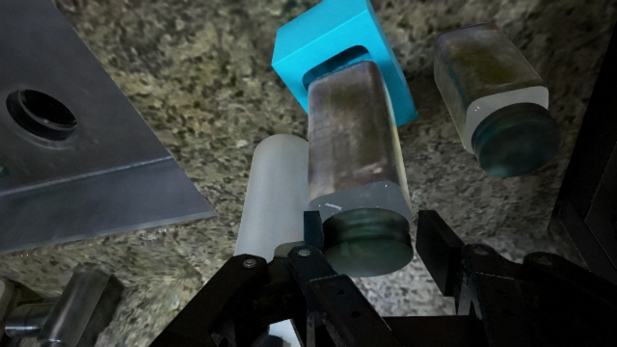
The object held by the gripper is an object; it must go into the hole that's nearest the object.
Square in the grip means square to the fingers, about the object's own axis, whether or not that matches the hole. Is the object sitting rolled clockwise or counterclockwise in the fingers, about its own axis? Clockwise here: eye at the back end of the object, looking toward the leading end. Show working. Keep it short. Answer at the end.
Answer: Across its leading end, its midline runs from [318, 105] to [384, 81]
Square in the fingers, that would run from [316, 93] to [384, 93]
So it's rolled about 26° counterclockwise
Answer: Counterclockwise

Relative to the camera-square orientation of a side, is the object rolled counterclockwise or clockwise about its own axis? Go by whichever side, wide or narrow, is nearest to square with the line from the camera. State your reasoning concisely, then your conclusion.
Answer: Across its leading end, its midline runs from [318, 105] to [384, 81]
Square to the camera, that would run from [316, 99] to [385, 87]
So it's rolled about 14° counterclockwise
Answer: Counterclockwise

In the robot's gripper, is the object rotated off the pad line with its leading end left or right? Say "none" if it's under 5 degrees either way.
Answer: none

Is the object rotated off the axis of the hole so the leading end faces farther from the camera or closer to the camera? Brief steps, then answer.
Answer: If it were straight, the object would be seen about 33° from end-on
It's seen about 41° from end-on
Its back end leans 41 - 33 = 8° farther from the camera, so its leading end points closer to the camera
Answer: Closer

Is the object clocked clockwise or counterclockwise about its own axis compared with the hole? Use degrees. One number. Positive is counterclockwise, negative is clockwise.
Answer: -6

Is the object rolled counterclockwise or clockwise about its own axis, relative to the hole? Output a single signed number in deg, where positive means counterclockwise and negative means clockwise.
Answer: -6

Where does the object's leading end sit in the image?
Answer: [350, 93]

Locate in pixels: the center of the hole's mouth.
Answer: [345, 87]

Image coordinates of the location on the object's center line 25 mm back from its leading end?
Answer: [354, 120]

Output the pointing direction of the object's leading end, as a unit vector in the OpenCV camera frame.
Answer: [-0.02, -0.80, 0.60]

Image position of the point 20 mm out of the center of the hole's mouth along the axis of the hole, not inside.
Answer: [347, 104]

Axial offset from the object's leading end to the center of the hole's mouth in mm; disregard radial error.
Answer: 8.2 mm

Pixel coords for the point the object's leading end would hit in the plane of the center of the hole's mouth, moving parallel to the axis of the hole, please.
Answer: [349, 86]
